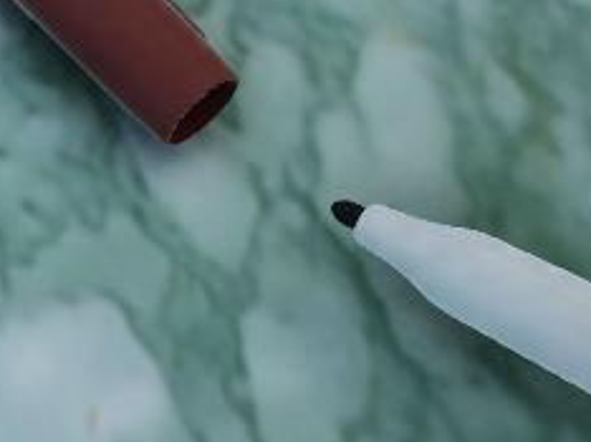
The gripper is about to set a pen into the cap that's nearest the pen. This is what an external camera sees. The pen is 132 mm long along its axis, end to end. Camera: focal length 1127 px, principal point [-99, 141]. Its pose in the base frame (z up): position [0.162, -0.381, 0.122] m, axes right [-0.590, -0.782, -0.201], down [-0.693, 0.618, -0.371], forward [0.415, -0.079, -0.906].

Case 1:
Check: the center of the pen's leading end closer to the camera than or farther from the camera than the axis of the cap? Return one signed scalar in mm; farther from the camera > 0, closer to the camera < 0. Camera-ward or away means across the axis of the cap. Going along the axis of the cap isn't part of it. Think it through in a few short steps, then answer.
Leading end at [332, 204], cap at [203, 112]
Gap along the axis ≈ 16.2 mm
Pushed straight in, it lands at [216, 93]
Its miss has a component of 4.1 px closer to the camera
Scale that way ≈ 2.45 px/mm
Offset = 4.1 / 2.45 = 1.7 mm
=> -1.7

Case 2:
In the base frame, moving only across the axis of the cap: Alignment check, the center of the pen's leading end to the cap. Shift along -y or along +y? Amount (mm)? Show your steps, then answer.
Move down in the image ≈ 2.4 mm, along [0.00, 0.95, -0.31]
Move farther from the camera ≈ 1.7 mm, along [0.01, -0.31, -0.95]
y: 2.4 × 0.95 + 1.7 × -0.31 = 1.8 mm
=> 1.8 mm +y

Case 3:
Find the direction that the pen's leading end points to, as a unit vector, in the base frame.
[0.95, 0.23, -0.22]

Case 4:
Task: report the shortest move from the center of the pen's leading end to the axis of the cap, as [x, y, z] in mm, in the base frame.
[0.0, 1.7, -2.3]

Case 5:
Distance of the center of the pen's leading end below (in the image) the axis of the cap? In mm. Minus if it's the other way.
-2.4

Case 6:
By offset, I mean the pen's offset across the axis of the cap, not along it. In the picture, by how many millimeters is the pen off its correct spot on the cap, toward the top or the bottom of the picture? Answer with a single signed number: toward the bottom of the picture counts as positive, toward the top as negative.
-2.4 mm

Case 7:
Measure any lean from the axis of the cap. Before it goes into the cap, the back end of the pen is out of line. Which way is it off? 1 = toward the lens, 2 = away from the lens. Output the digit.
1

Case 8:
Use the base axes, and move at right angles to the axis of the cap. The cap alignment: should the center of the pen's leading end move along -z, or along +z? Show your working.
Move down in the image ≈ 2.4 mm, along [0.00, 0.95, -0.31]
Move farther from the camera ≈ 1.7 mm, along [0.01, -0.31, -0.95]
z: 2.4 × -0.31 + 1.7 × -0.95 = -2.4 mm
=> -z

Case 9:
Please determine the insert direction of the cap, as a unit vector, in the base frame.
[1.00, 0.00, 0.01]
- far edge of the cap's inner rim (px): [211, 119]
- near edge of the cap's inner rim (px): [194, 104]
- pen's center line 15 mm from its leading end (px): [481, 281]
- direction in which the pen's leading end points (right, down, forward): [-0.69, -0.43, 0.57]
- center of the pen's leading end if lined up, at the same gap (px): [315, 222]
